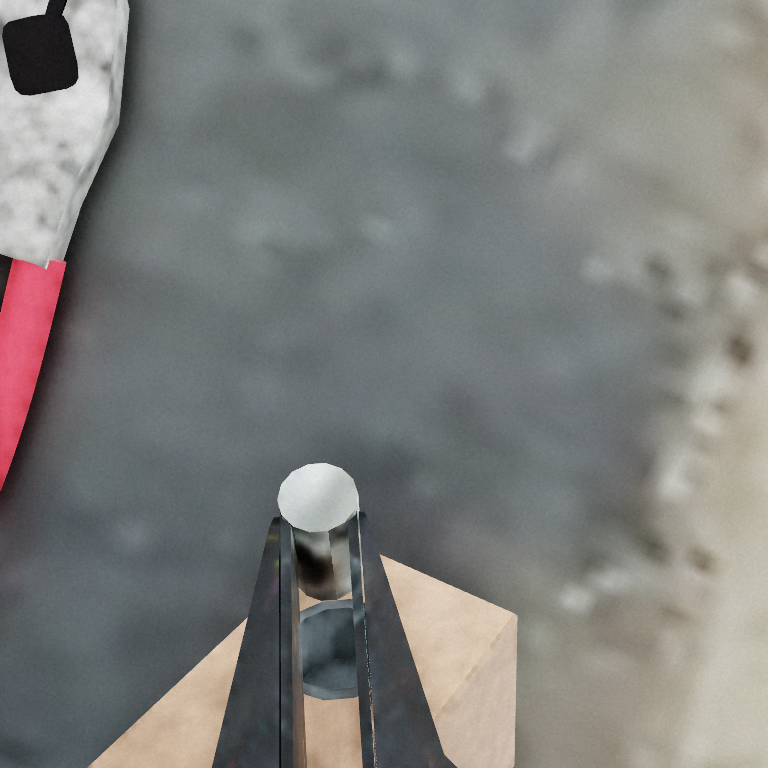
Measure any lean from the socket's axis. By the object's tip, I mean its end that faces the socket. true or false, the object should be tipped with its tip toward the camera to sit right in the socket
true

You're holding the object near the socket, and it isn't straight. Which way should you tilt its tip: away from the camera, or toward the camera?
toward

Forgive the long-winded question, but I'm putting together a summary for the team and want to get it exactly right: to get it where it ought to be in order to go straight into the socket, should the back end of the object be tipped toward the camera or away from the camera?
Away

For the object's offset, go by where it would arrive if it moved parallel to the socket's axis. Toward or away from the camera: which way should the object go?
Away from the camera

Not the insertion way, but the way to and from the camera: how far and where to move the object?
2 mm farther from the camera

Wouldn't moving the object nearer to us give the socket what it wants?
No
